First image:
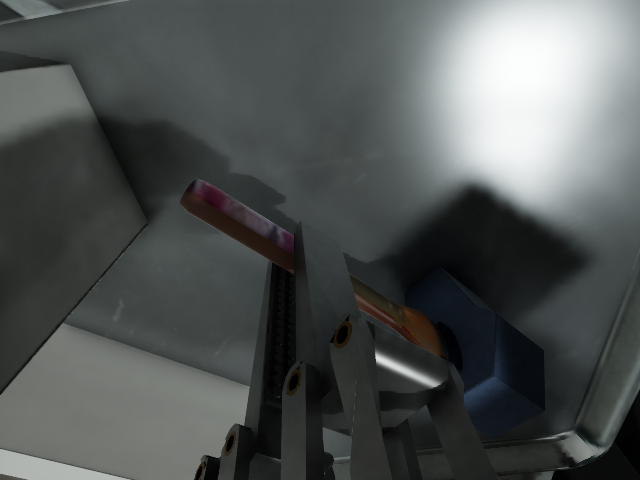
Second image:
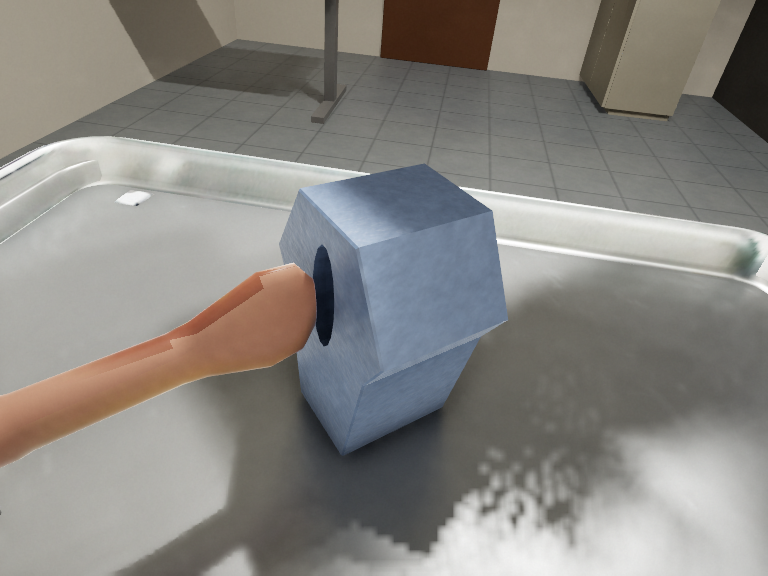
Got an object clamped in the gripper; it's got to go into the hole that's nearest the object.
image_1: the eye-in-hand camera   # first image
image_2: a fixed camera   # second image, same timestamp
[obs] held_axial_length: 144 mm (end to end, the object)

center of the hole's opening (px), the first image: (447, 347)
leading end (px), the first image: (443, 345)
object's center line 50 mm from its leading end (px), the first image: (368, 300)
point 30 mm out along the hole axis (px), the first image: (407, 320)
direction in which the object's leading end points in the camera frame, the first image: [0.81, 0.51, 0.28]
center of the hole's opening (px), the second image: (323, 299)
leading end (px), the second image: (313, 302)
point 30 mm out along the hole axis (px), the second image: (214, 333)
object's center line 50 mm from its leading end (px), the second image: (119, 382)
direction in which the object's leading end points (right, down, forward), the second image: [0.80, -0.34, 0.49]
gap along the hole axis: 3.0 mm
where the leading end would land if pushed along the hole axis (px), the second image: (323, 299)
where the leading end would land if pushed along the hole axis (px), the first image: (446, 347)
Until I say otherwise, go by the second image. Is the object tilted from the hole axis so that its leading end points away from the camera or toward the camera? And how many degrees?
away, 1.1°
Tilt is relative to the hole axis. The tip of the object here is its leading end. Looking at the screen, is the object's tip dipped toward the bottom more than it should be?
No
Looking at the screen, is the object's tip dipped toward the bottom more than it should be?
No
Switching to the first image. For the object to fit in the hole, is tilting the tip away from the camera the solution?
Yes
